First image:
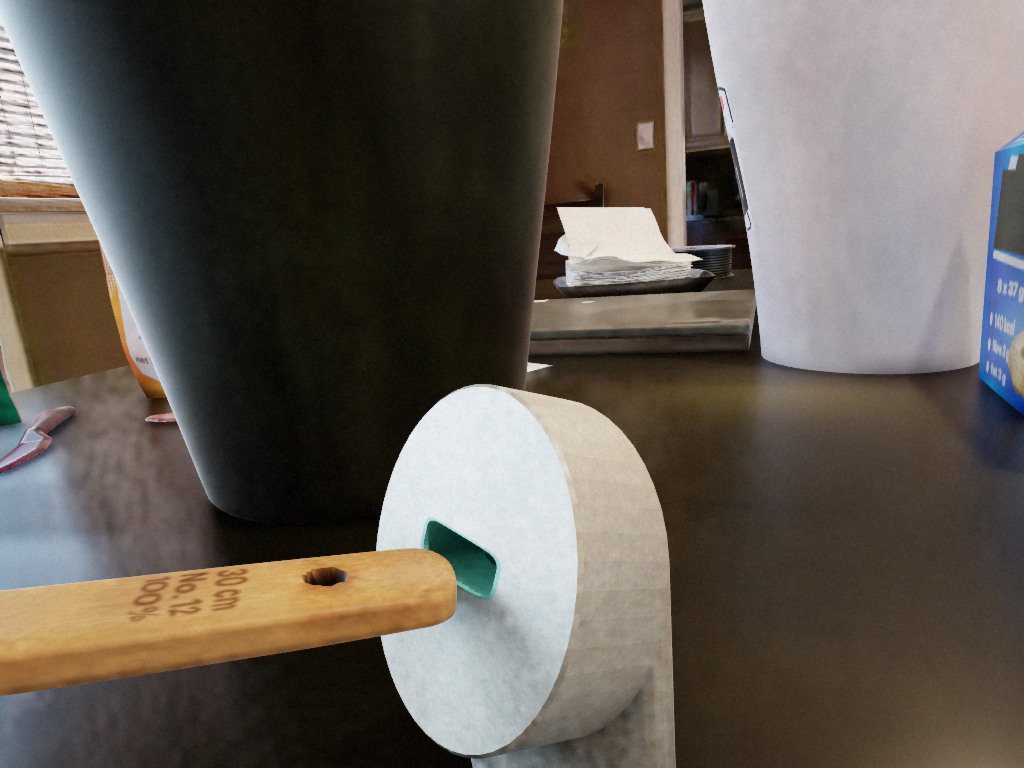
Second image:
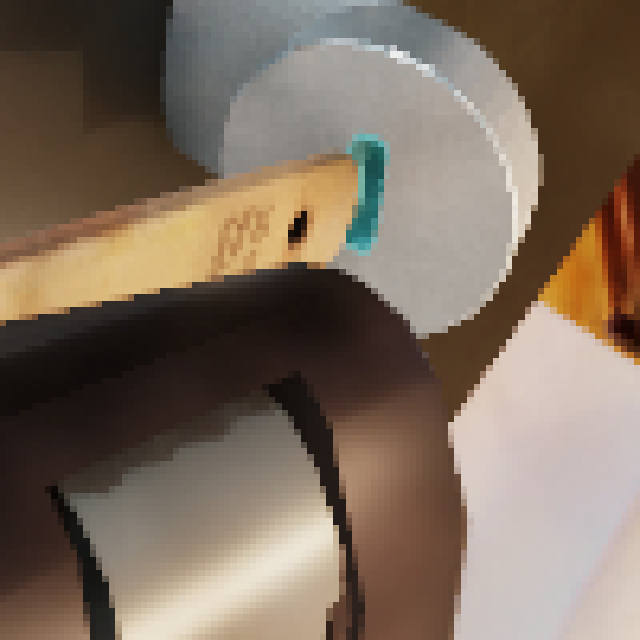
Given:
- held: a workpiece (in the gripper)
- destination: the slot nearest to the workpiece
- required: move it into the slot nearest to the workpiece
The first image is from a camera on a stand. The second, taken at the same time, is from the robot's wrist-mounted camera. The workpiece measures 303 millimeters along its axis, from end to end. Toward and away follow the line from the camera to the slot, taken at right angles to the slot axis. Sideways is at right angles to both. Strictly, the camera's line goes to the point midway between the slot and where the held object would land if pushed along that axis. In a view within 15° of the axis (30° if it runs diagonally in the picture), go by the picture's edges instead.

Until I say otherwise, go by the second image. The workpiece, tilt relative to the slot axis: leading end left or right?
Right

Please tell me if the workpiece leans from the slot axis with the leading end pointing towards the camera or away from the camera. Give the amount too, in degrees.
Away, 9 degrees

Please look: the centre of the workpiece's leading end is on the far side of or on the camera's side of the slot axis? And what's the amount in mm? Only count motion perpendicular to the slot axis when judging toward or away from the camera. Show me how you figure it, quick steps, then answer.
The second image: leading end at (339, 202), slot at (360, 193)
The first image: leading end at (449, 581), slot at (456, 558)
Let g be the gap along the axis, d the offset away from the second image's camera, and s the offset to the right in the second image
s ≈ -2.1 mm
In the second image it looks 3.8 mm out along the axis: 0.58 g + 0.81 d + 0.01 s = 3.8
In the first image it looks 1.1 mm out along the axis: 0.83 g - 0.41 d - 0.38 s = 1.1
Solving: g = 2.0 mm, d = 3.3 mm
Answer: Far side, 3.3 mm

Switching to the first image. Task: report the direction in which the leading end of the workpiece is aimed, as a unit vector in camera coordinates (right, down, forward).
[0.93, -0.01, 0.36]

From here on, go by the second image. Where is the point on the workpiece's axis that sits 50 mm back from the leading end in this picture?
(183, 260)

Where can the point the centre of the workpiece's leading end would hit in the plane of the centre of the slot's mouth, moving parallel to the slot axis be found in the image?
(343, 197)

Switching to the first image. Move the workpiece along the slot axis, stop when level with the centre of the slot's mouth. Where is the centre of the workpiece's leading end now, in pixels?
(459, 581)

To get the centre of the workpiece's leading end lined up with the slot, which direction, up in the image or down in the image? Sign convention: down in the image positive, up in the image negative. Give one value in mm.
-3.8

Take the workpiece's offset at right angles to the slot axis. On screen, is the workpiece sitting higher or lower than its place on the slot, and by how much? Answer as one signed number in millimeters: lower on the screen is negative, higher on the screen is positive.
-3.8 mm

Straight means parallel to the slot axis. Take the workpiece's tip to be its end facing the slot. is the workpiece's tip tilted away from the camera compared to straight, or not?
no

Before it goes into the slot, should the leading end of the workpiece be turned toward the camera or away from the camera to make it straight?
away
